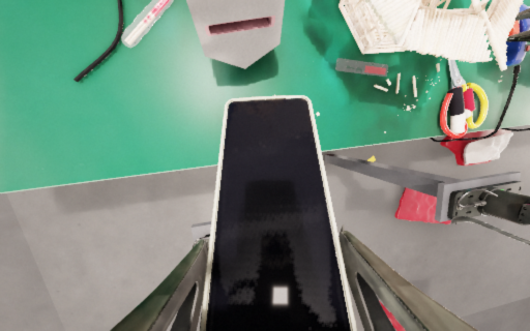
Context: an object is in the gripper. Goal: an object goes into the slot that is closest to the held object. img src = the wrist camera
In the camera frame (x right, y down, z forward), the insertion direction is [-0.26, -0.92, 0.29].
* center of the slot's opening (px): (241, 25)
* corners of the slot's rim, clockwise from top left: (207, 25), (271, 16), (271, 26), (210, 35)
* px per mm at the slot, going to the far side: 0.9
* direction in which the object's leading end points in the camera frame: [-0.02, -0.90, 0.44]
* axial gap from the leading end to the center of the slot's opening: 121.0 mm
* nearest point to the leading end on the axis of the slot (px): (267, 109)
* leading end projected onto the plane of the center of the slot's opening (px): (239, 12)
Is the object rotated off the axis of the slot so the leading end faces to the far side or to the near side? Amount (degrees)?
far side, 11.5 degrees
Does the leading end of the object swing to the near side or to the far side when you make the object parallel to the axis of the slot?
near side
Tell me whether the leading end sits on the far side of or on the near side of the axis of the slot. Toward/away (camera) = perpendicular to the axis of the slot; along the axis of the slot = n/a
near side
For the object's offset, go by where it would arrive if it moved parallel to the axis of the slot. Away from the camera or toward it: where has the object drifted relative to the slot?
Toward it
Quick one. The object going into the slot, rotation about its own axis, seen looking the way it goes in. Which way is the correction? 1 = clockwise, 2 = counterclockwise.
1
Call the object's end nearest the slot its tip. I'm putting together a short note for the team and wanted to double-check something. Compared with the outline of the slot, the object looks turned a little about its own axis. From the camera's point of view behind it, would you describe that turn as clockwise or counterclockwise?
Counterclockwise
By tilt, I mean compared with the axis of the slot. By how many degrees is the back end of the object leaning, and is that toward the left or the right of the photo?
11.3°, toward the left.
